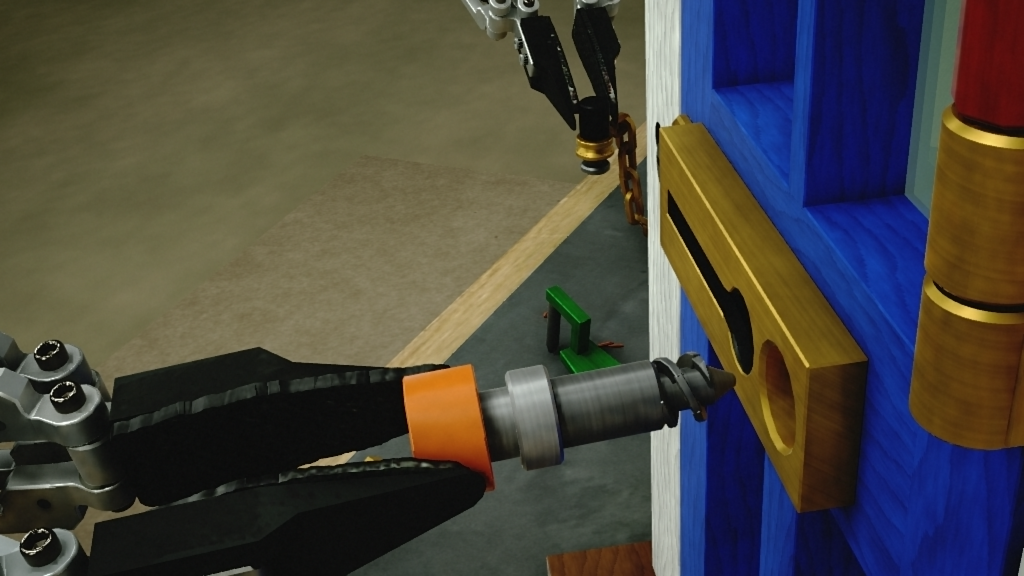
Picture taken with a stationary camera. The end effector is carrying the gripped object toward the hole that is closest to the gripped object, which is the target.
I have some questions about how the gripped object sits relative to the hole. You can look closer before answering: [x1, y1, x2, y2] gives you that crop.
[500, 190, 850, 540]
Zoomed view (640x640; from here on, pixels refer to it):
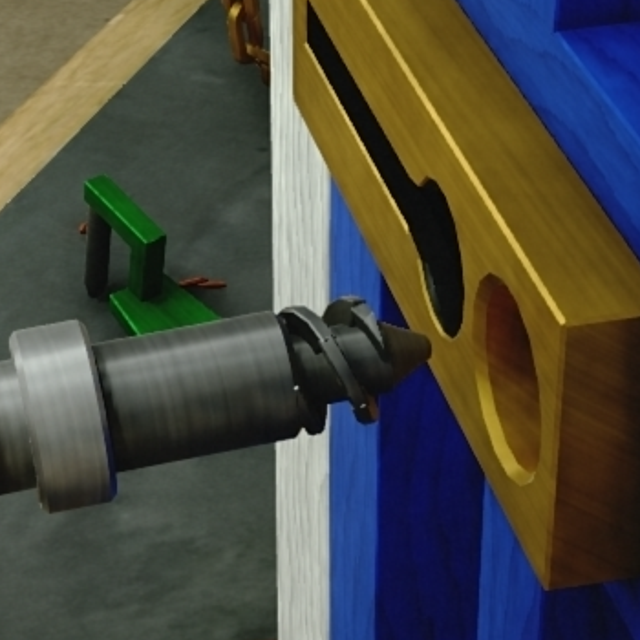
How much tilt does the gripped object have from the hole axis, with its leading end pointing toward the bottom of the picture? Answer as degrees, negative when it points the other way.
-2.9
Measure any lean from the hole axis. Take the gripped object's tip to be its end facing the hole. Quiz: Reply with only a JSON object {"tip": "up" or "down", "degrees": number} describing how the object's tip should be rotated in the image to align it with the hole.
{"tip": "down", "degrees": 2.9}
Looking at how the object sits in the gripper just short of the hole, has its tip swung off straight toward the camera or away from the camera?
Its tip has swung 2.4° toward the camera.
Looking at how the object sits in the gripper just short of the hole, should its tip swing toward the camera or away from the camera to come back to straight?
Its tip should swing 2.4° away from the camera.
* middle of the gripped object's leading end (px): [430, 346]
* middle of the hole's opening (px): [509, 378]
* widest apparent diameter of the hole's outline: 193 px
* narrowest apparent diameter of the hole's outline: 54 px
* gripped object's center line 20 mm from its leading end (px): [218, 386]
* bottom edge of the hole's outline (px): [524, 475]
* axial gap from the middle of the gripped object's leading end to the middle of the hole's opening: 7 mm
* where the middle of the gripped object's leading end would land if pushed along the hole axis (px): [502, 336]
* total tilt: 3.8°
